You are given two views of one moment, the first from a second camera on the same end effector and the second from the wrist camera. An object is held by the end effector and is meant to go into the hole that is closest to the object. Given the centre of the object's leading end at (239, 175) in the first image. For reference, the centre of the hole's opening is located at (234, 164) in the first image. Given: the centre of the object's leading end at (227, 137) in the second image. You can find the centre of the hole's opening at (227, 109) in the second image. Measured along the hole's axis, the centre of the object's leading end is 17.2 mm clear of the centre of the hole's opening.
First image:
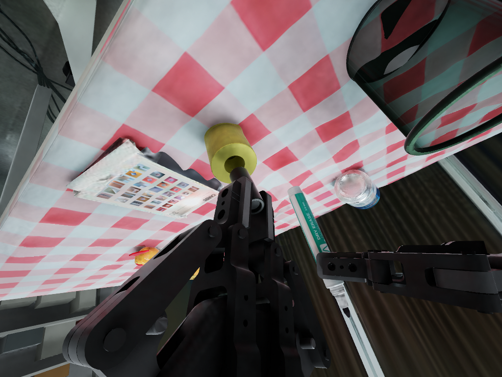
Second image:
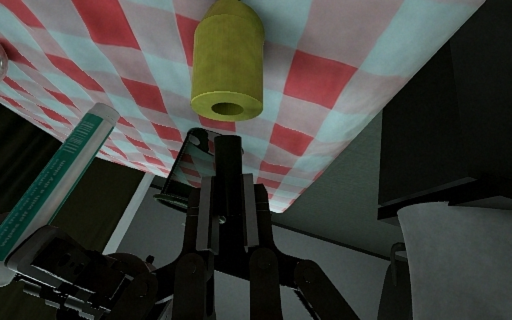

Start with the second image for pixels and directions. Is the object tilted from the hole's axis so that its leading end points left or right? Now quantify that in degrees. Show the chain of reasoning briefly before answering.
Leading end at (227, 137)
30 mm back along its center line: (229, 189)
If it were straight, that would be at (226, 190)
The difference has a component of 3.7 px right
At about 1.8 px/mm, that's 3.7 / 1.8 = 2.1 mm
Its back end leans asin(2.1 / 30) = 4° that way, so its leading end points left
Final answer: Left, 4°
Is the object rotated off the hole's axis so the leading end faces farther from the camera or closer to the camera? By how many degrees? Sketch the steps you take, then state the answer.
If it were straight, the object would be seen about 75° from end-on
It's seen about 79° from end-on
Its back end leans 79 - 75 = 4° farther from the camera, so its leading end points closer to the camera
Final answer: Closer, 4°
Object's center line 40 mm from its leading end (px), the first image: (253, 203)
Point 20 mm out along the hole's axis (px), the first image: (239, 177)
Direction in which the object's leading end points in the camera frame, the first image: [-0.29, -0.53, 0.80]
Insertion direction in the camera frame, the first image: [-0.27, -0.61, 0.75]
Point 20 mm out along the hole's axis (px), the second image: (226, 142)
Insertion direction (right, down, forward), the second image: [0.00, -0.99, 0.16]
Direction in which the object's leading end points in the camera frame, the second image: [-0.05, -0.99, 0.09]
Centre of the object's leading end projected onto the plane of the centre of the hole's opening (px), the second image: (228, 109)
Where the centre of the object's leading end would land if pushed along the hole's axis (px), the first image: (234, 164)
